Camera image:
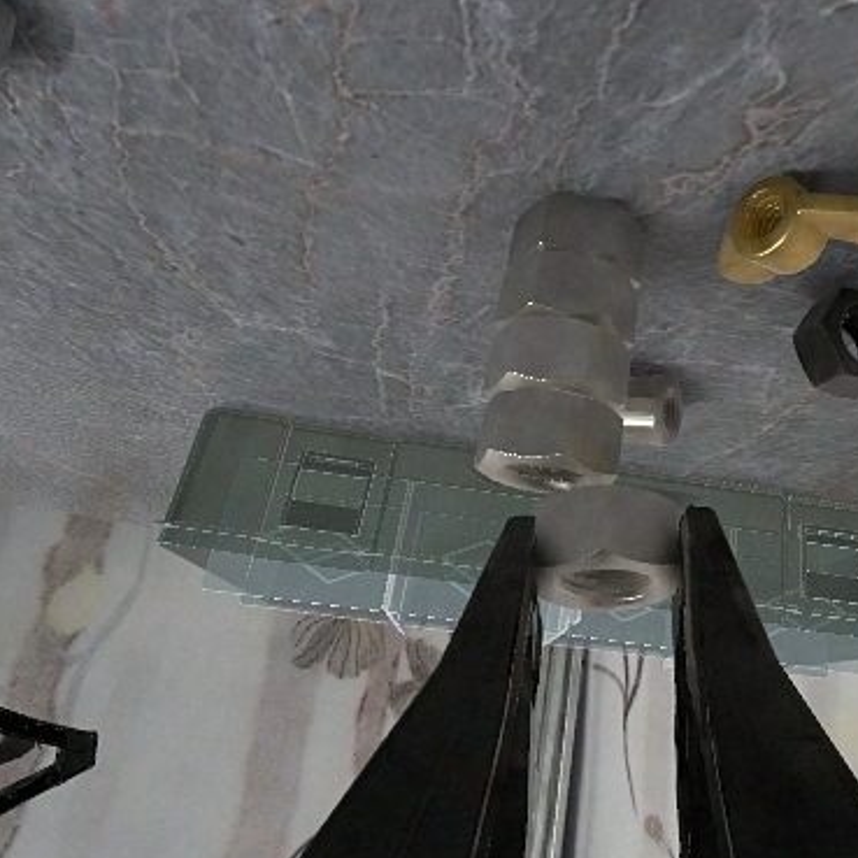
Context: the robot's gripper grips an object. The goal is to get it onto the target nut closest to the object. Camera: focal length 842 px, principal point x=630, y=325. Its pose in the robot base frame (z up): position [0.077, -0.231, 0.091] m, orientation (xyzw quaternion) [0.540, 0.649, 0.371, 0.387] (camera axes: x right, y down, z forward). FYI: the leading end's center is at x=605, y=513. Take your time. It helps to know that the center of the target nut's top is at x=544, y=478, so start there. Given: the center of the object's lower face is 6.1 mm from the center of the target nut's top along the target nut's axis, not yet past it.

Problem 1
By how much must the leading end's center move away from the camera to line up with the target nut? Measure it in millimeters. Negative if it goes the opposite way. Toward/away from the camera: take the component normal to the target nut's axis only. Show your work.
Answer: Leading end at x=605, y=513, target nut at x=544, y=478
Gap along the axis ≈ 6.1 mm
Pushed straight on, it lands at x=609, y=478
Its miss has a component of 8.1 px closer to the camera
Scale that way ≈ 1.46 px/mm
Offset = 8.1 / 1.46 = 5.5 mm
So: 5.5

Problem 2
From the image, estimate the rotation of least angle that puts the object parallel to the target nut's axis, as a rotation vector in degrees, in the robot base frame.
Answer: [5, 12, 0]

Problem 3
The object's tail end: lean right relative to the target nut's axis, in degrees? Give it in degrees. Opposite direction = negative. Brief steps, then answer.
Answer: Leading end at x=605, y=513
10 mm back along its center line: x=605, y=570
If it were straight, that would be at x=598, y=573
The difference has a component of 6.0 px right
At about 6.1 px/mm, that's 6.0 / 6.1 = 1.0 mm
Its tail end leans asin(1.0 / 10) = 6° that way, so its leading end points left
So: 6

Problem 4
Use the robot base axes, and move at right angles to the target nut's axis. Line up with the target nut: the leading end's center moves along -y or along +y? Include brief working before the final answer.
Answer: Move right ≈ -11.3 mm, along [-0.03, 1.00, 0.00]
Move farther from the camera ≈ 5.6 mm, along [1.00, 0.03, 0.00]
y: -11.3 × 1.0 + 5.6 × 0.03 = -11.1 mm
So: -y

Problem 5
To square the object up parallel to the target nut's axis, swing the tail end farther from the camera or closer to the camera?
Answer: farther

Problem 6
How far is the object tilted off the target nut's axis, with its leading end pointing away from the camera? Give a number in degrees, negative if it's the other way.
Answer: 12

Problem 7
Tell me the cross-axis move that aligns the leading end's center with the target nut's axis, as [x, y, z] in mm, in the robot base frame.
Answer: [5.9, -11.2, 0.0]
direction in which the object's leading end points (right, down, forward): [-0.02, -0.80, 0.60]
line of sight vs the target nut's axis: 76 degrees
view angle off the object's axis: 66 degrees
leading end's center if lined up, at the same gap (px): x=539, y=512
